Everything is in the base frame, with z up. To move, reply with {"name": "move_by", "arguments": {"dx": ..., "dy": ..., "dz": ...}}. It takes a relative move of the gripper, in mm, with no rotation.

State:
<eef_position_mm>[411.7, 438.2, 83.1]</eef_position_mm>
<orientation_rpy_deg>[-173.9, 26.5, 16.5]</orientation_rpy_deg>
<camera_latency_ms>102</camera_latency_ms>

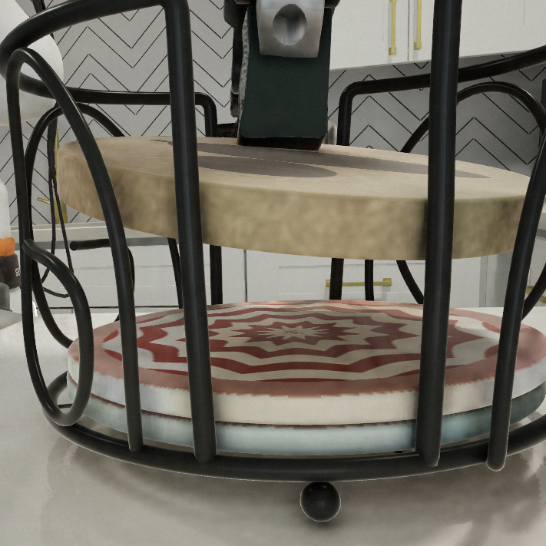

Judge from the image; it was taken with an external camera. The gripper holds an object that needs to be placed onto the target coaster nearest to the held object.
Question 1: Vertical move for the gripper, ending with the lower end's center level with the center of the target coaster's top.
{"name": "move_by", "arguments": {"dx": 0.0, "dy": 0.0, "dz": -28.7}}
